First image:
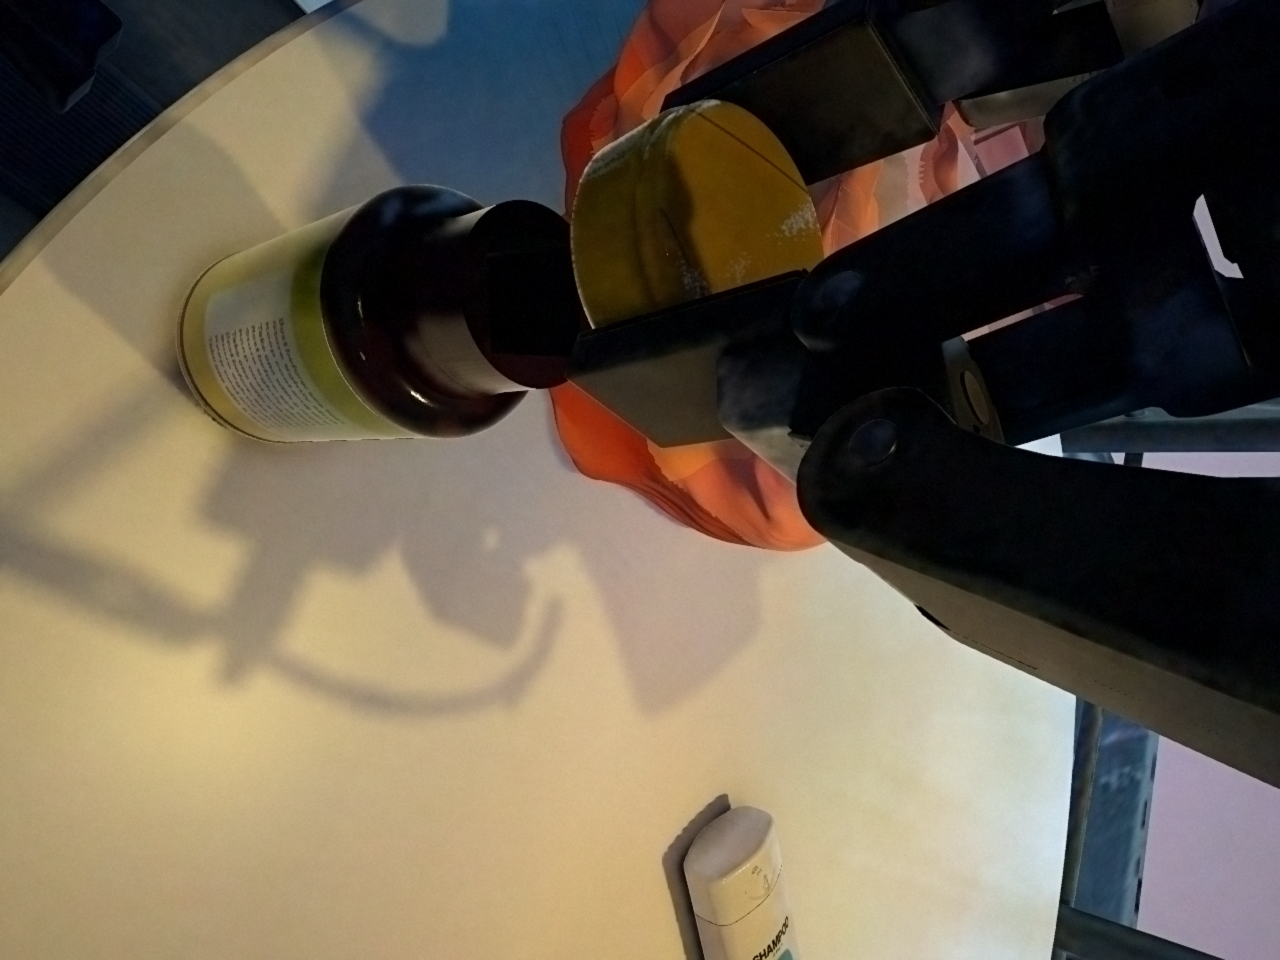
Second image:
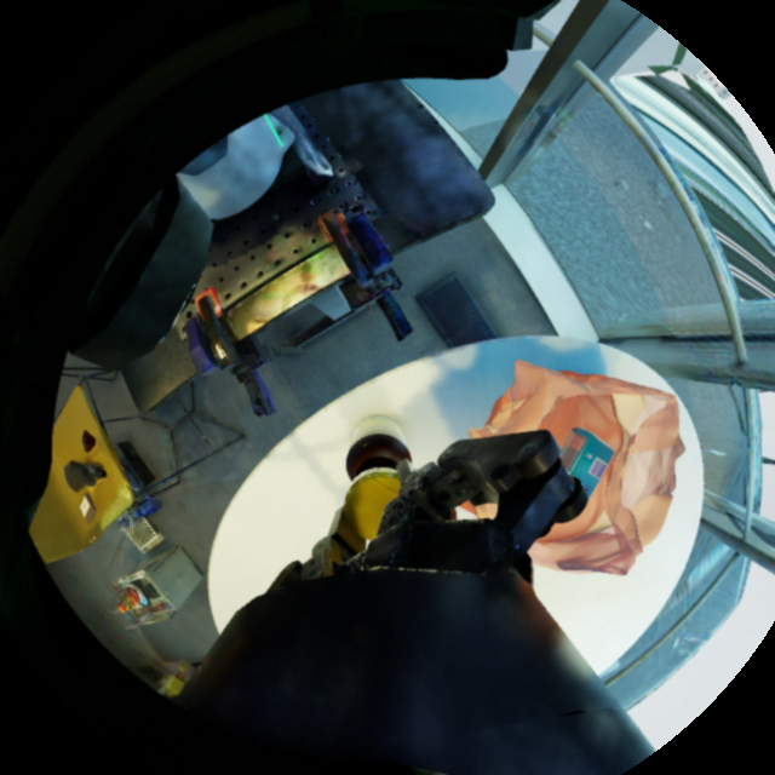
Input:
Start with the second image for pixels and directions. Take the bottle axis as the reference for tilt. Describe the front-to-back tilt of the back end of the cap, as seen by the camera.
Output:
Leaning toward the camera
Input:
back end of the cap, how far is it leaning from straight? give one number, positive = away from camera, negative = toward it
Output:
-6°
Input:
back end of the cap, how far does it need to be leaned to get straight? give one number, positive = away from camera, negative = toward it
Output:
+6°
